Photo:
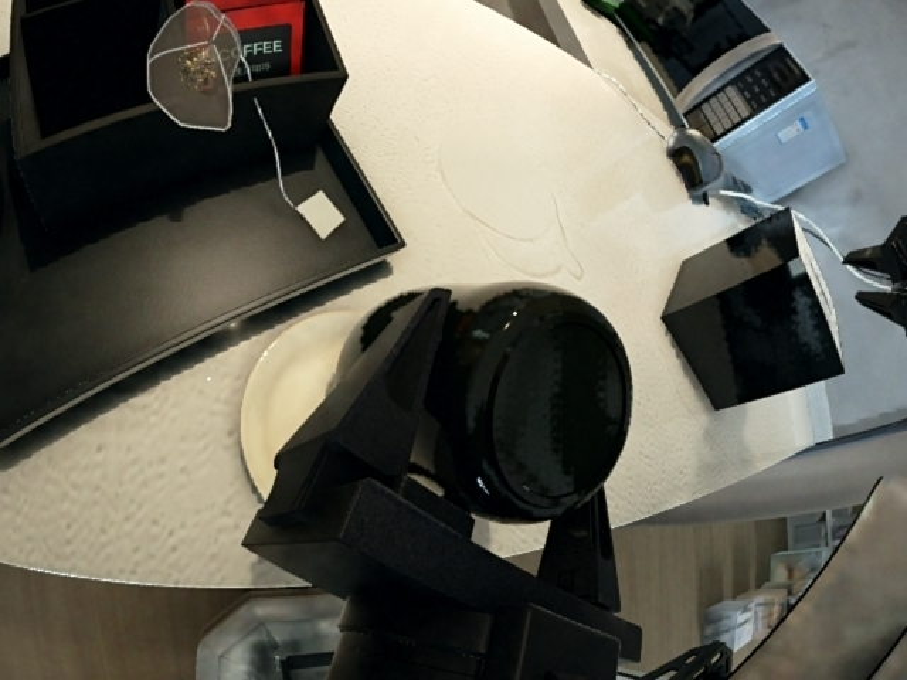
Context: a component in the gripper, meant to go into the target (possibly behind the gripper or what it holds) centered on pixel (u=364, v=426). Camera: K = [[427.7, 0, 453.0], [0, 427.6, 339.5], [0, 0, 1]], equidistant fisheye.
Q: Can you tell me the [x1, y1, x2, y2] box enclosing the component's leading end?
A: [334, 289, 504, 476]

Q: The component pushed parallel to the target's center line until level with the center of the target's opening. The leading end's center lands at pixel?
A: [410, 392]

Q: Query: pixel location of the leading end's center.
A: [427, 384]

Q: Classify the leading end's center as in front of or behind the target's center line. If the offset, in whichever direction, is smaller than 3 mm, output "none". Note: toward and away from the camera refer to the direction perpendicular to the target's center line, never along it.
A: Behind

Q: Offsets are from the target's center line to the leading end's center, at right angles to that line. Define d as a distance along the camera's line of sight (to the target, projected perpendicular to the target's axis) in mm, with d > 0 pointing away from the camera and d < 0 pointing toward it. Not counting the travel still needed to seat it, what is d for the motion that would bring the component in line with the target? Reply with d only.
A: -29.5

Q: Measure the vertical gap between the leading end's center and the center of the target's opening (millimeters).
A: 17.9 mm

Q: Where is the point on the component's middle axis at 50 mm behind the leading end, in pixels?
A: [488, 396]

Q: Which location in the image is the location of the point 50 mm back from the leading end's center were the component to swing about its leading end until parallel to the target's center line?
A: [490, 355]

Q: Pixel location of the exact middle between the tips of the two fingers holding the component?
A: [519, 379]

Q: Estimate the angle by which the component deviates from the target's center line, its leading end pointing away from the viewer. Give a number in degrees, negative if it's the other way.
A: 8

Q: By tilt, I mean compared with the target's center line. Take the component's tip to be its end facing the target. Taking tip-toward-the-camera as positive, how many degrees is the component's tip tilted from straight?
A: -8 degrees

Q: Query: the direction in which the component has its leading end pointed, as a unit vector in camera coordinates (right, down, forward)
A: [-0.50, 0.00, 0.87]

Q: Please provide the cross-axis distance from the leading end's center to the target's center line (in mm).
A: 30.2 mm
